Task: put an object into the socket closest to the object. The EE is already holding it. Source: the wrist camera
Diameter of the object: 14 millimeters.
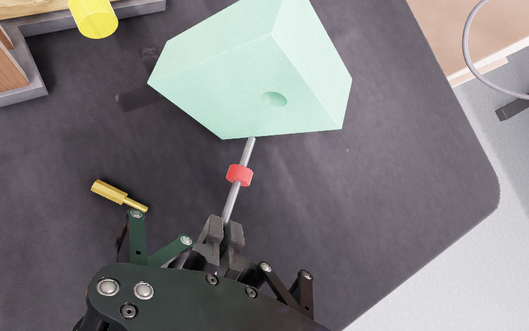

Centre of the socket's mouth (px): (274, 99)
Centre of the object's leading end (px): (252, 137)
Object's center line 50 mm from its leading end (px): (225, 217)
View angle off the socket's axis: 57°
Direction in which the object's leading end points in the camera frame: [0.32, -0.91, 0.28]
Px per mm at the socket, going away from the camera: 0.9
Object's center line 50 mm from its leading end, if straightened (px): (226, 217)
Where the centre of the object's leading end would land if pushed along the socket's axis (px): (266, 92)
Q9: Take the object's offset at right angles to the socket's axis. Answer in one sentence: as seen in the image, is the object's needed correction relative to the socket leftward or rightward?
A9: Its needed correction is rightward.
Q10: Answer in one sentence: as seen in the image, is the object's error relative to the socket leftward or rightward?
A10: Its error is leftward.
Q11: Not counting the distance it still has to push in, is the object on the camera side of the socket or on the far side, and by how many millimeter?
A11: On the camera side, 5 mm.
